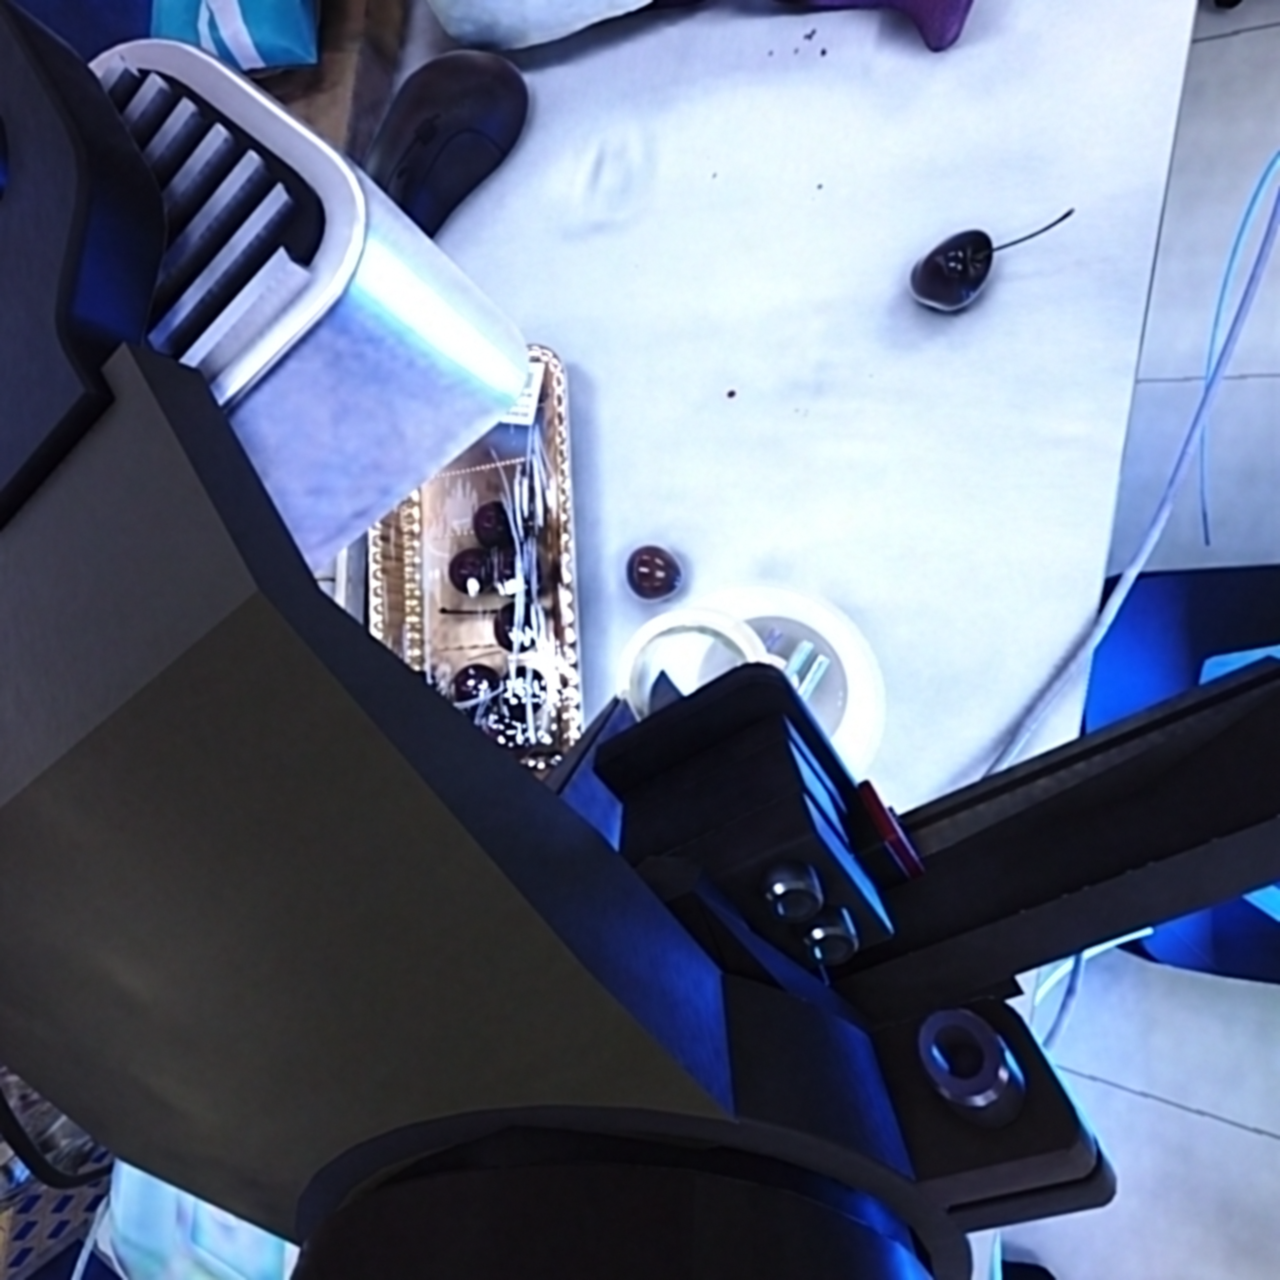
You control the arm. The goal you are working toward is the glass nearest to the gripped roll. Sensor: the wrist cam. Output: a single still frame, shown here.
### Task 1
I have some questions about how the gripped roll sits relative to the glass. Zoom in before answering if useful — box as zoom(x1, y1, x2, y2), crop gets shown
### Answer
zoom(490, 400, 1000, 910)
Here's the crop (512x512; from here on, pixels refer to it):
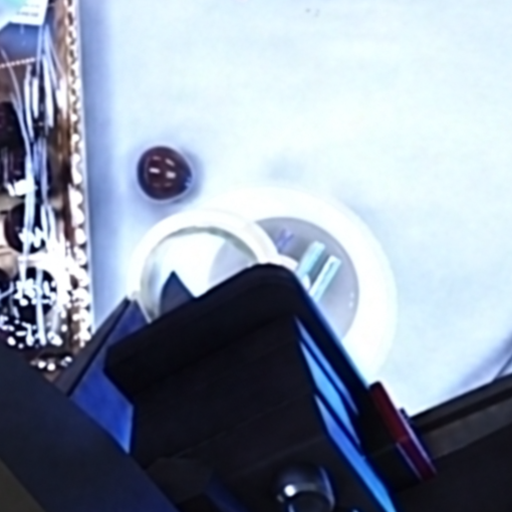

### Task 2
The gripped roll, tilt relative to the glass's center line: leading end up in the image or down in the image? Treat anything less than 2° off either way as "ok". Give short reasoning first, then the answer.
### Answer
Leading end at [210, 277]
10 mm back along its center line: [205, 284]
If it were straight, that would be at [202, 278]
The difference has a component of 6.0 px down in the image
At about 3.63 px/mm, that's 6.0 / 3.63 = 1.7 mm
Its back end leans asin(1.7 / 10) = 10° that way, so its leading end points up in the image
Final answer: up

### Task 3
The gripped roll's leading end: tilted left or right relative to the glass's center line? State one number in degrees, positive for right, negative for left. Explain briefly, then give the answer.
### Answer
Leading end at [210, 277]
10 mm back along its center line: [205, 284]
If it were straight, that would be at [202, 278]
The difference has a component of 3.0 px right
At about 3.54 px/mm, that's 3.0 / 3.54 = 0.8 mm
Its back end leans asin(0.8 / 10) = 5° that way, so its leading end points left
Final answer: -5

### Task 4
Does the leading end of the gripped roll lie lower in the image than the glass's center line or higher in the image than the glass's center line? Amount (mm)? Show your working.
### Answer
Leading end at [210, 277], glass at [257, 301]
Gap along the axis ≈ 16.3 mm
Pushed straight in, it lands at [221, 276]
Its miss has a component of 24.3 px up in the image
Scale that way ≈ 3.13 px/mm
Offset = 24.3 / 3.13 = 7.8 mm
Final answer: 7.8 mm higher
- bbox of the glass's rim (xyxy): [147, 186, 385, 419]
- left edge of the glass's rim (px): [147, 299]
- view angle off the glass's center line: 8°
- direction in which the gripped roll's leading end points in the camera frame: [0.24, -0.12, 0.96]
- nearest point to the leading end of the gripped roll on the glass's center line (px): [250, 304]
